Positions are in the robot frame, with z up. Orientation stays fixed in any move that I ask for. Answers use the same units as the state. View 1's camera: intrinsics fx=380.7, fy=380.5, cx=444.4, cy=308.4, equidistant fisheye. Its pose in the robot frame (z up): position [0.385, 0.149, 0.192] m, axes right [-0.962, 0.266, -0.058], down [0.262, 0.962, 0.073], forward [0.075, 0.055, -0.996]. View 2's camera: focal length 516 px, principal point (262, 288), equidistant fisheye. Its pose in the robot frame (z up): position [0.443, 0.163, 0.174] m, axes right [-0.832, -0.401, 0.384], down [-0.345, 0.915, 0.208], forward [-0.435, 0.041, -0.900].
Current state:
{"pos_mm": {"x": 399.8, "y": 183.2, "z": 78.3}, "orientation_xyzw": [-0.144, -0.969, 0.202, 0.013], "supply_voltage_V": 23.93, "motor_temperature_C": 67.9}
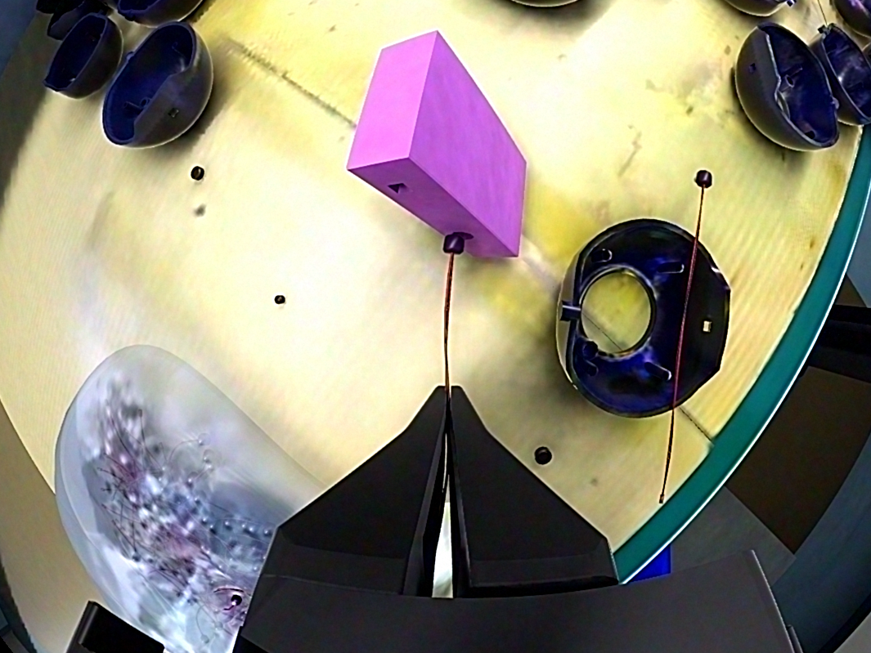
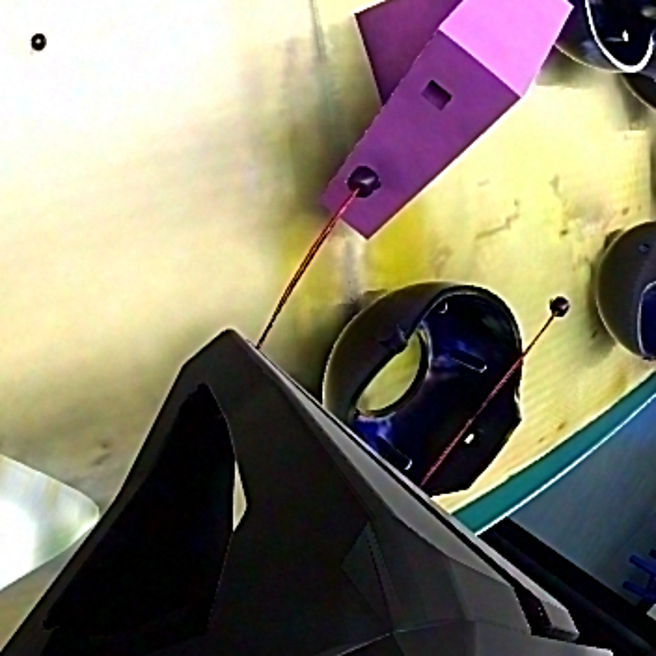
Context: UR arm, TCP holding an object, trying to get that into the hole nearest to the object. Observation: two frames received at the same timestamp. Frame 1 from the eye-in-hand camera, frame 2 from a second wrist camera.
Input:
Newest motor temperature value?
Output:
67.9 C

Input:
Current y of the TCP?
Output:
183.2 mm

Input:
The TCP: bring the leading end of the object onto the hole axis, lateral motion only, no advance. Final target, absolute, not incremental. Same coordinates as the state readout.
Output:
{"x": 397.7, "y": 184.9, "z": 74.9}
